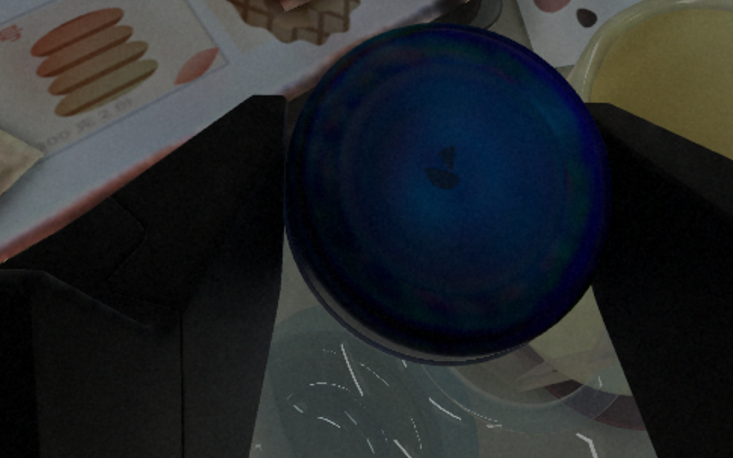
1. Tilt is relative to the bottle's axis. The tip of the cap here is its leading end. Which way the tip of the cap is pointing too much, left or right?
It points too much to the right.

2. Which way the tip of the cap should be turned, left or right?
It should be turned to the left.

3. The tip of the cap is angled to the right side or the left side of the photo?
It is angled to the right side.

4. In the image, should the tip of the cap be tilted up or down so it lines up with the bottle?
down

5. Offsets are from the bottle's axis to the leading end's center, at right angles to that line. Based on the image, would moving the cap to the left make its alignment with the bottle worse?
Yes

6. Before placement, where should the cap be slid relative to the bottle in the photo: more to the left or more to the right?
It should be slid more to the right.
